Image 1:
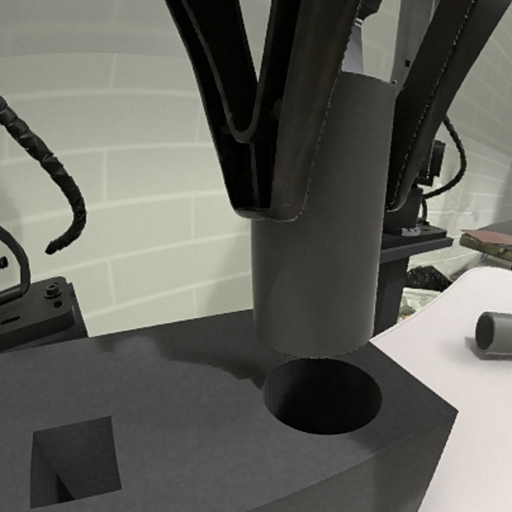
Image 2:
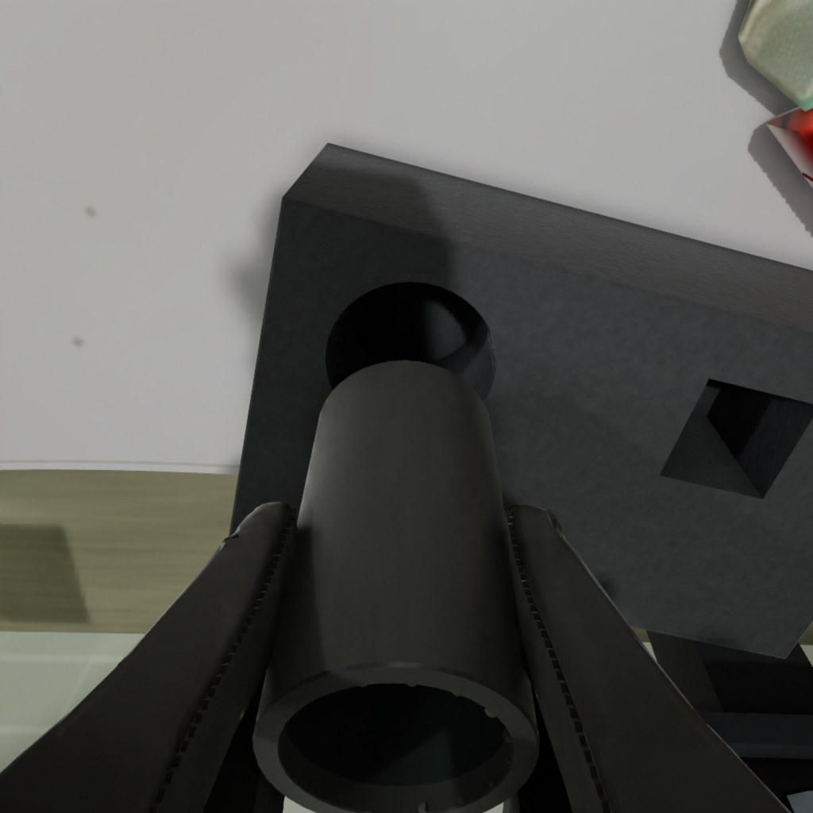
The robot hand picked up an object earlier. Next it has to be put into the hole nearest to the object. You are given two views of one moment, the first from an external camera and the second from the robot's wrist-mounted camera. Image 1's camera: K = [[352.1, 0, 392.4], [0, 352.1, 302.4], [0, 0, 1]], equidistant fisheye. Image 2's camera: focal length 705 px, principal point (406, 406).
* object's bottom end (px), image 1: (313, 328)
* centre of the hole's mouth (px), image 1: (322, 391)
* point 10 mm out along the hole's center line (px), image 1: (325, 355)
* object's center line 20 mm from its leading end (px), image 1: (315, 237)
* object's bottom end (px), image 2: (404, 434)
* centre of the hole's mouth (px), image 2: (410, 364)
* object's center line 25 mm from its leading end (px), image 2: (401, 555)
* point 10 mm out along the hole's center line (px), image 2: (408, 392)
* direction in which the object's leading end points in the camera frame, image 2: [0.01, -0.55, 0.84]
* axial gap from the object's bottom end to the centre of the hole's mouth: 14.7 mm
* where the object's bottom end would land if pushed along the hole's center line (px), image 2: (407, 389)
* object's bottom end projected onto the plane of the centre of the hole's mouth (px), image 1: (310, 380)
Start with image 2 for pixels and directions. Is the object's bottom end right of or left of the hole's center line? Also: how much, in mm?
0.3 mm left
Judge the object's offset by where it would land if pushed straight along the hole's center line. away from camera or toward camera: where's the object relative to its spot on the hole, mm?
away from camera, 4.7 mm
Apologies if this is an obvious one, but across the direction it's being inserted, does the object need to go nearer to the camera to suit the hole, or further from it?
nearer
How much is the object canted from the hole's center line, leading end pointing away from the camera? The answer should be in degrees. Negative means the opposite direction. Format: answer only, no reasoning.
-4
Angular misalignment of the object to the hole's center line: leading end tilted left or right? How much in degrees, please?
1 degree left
